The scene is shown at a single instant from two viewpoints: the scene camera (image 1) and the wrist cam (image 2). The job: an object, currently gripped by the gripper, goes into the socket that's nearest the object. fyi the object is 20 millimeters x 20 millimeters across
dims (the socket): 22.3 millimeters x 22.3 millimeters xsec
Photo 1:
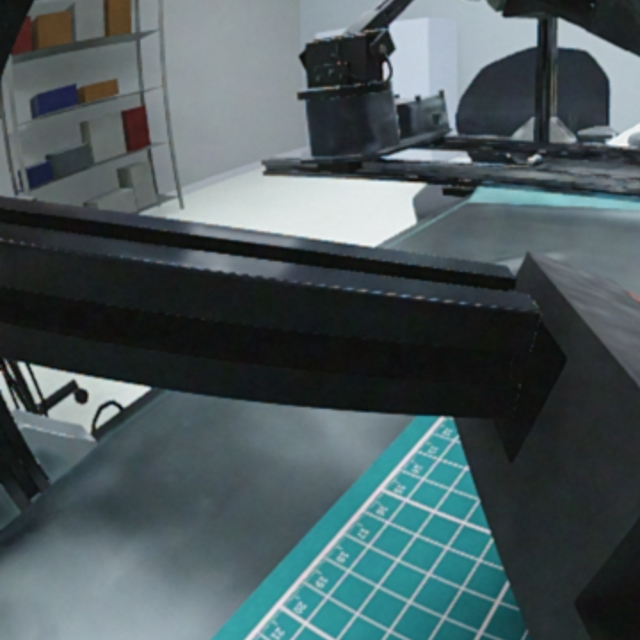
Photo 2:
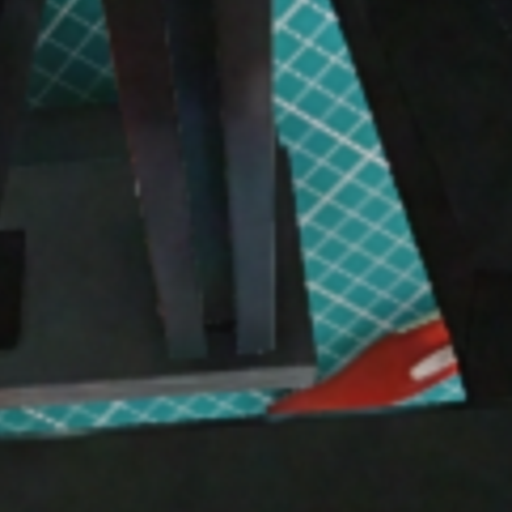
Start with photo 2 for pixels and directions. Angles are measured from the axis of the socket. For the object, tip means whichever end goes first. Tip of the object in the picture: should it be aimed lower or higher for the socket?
higher

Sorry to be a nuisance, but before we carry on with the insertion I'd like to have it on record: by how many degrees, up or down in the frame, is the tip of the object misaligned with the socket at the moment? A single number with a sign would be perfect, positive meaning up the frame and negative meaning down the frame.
-10°

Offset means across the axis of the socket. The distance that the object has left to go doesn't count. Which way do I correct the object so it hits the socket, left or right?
left

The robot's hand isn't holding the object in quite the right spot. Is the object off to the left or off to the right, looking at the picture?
It's off to the right.

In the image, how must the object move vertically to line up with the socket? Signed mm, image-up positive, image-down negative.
+6.3 mm
